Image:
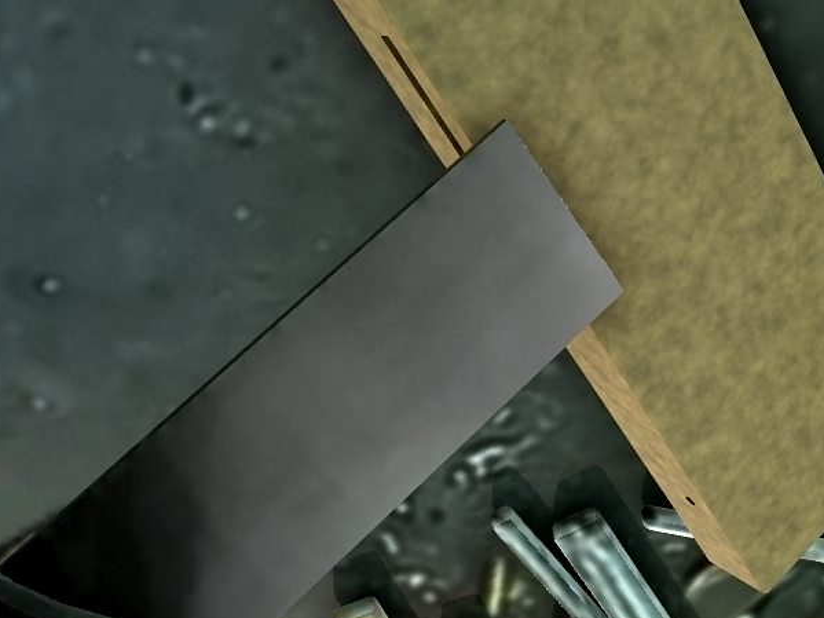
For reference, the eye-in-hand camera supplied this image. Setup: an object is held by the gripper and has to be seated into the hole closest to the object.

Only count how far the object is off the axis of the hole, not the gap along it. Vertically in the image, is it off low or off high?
Low
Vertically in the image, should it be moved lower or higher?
Higher
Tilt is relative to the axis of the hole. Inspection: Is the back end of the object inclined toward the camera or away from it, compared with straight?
The back end is inclined 2° away from the camera.
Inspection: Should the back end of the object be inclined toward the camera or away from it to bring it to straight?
The back end should be inclined 2° toward the camera.
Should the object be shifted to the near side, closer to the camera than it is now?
No
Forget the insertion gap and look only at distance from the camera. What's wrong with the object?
Too close to the camera.
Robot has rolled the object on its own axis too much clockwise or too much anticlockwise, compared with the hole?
anticlockwise
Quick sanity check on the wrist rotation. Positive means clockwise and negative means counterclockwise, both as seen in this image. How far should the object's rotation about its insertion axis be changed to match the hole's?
4°
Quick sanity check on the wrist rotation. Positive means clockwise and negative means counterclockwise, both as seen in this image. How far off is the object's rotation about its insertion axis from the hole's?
-4°
